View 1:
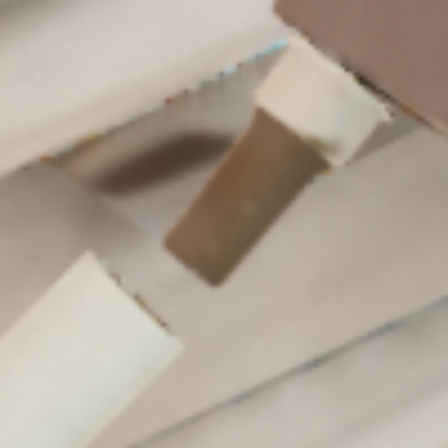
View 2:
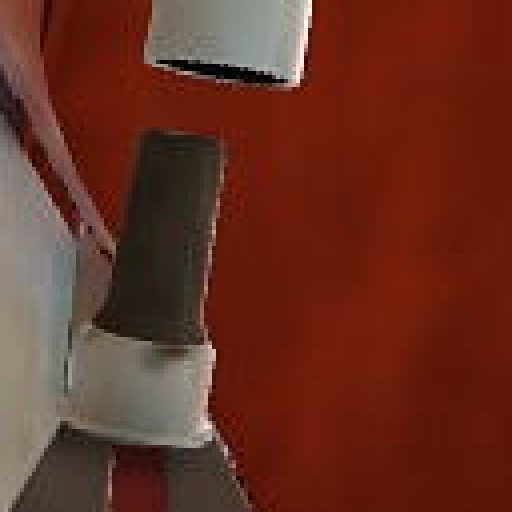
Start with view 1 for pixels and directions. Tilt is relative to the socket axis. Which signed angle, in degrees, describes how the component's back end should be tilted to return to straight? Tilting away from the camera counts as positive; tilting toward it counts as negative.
-6°
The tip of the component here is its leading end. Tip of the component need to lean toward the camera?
No
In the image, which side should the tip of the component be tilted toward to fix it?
Left
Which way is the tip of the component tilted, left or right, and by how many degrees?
Right, 6 degrees
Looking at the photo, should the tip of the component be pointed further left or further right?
It should be pointed further left.
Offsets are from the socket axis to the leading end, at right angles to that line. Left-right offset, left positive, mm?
-1.7 mm
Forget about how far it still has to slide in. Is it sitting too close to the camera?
No
